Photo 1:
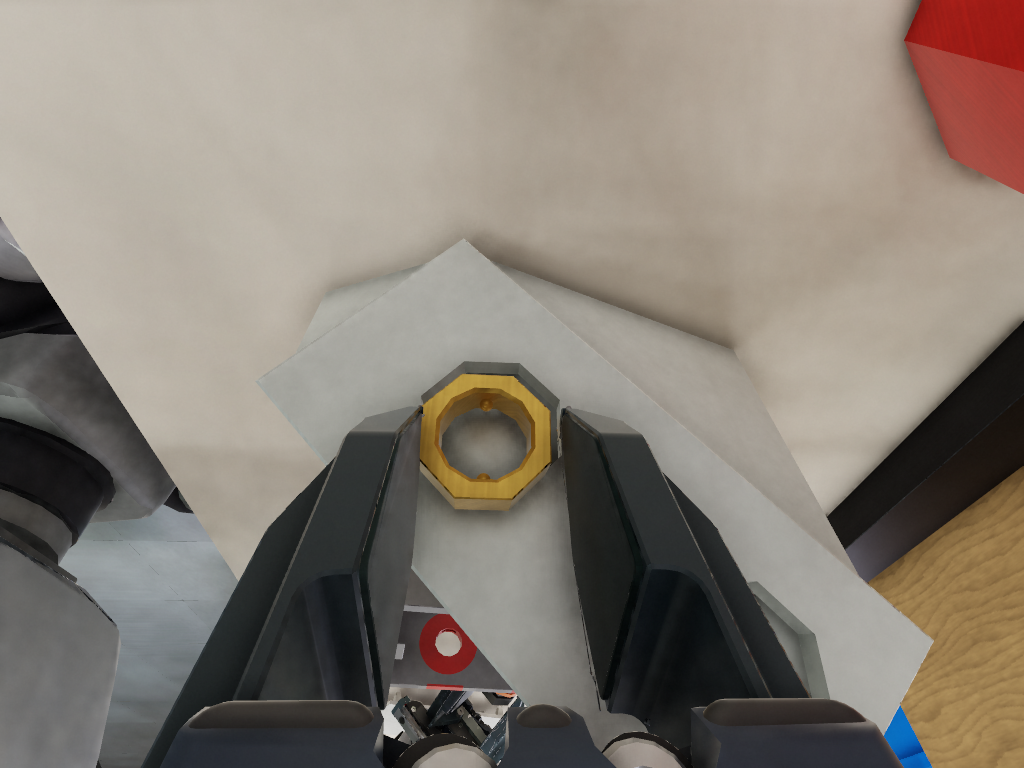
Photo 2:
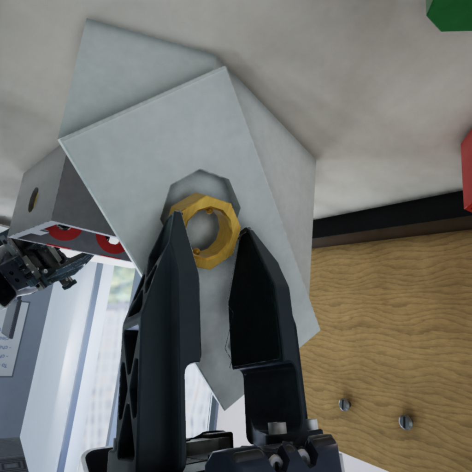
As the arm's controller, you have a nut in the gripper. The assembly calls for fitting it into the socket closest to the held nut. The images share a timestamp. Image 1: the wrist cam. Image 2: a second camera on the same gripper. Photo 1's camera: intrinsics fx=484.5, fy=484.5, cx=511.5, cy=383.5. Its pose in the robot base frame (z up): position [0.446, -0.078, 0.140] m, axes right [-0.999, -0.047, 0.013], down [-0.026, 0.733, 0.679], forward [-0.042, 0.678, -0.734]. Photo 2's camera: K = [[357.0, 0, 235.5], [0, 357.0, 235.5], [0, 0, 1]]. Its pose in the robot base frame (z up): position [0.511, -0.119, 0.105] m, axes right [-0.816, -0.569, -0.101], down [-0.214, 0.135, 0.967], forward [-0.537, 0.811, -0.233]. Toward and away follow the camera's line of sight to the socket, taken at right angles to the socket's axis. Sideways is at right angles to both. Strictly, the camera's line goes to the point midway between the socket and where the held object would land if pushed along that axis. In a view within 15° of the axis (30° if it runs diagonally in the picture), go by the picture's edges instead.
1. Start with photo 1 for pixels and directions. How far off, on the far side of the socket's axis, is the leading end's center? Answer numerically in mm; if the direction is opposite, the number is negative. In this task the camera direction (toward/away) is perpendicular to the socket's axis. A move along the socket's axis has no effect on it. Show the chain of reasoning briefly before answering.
Photo 1: leading end at [484, 448], socket at [489, 424]
Photo 2: leading end at [197, 228], socket at [202, 213]
Let g be the gap along the axis, d the offset away from photo 1's camera, and s the offset to the right in photo 1
s ≈ -1.3 mm
In photo 1 it looks -5.4 mm out along the axis: 0.36 g + 0.93 d + 0.01 s = -5.4
In photo 2 it looks 0.3 mm out along the axis: 0.45 g - 0.1 d + 0.89 s = 0.3
Solving: g = 1.8 mm, d = -6.5 mm
Answer: -6.5

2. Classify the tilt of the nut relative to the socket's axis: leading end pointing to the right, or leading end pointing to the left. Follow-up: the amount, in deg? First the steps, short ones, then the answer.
Leading end at [484, 448]
10 mm back along its center line: [485, 432]
If it were straight, that would be at [484, 433]
The difference has a component of 1.7 px to the right
At about 4.91 px/mm, that's 1.7 / 4.91 = 0.3 mm
Its rear end leans asin(0.3 / 10) = 2° that way, so its leading end points to the left
Answer: left, 2 degrees

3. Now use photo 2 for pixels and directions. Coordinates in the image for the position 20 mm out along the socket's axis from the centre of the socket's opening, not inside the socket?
[225, 222]

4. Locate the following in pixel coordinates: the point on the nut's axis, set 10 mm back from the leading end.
[208, 233]

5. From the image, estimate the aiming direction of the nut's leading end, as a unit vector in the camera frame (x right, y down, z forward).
[-0.52, -0.22, 0.82]

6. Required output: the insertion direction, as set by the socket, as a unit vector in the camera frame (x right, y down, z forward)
[-0.49, -0.22, 0.84]

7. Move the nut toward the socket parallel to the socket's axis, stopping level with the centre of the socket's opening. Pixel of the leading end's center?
[195, 227]

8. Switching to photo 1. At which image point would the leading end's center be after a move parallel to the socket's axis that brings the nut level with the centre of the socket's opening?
[484, 451]
